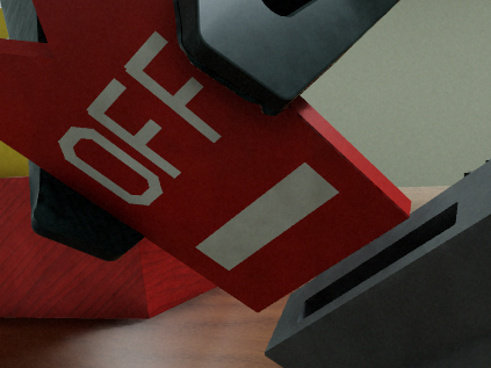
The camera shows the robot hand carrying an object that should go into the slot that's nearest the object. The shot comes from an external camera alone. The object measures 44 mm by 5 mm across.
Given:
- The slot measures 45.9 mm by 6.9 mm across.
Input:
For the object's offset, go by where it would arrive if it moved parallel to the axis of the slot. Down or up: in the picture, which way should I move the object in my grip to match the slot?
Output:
up
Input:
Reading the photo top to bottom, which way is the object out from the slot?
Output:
Toward the bottom
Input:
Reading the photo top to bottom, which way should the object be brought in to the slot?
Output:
Toward the top
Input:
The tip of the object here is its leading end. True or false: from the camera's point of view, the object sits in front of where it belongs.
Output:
False
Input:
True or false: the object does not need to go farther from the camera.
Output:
True
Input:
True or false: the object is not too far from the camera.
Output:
False
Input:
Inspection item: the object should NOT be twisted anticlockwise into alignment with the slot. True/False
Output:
True
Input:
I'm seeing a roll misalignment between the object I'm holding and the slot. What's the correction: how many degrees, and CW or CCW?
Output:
2° CW
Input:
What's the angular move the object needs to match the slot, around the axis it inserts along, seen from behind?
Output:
2 degrees clockwise
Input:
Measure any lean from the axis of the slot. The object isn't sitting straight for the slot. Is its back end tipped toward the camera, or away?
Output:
Toward
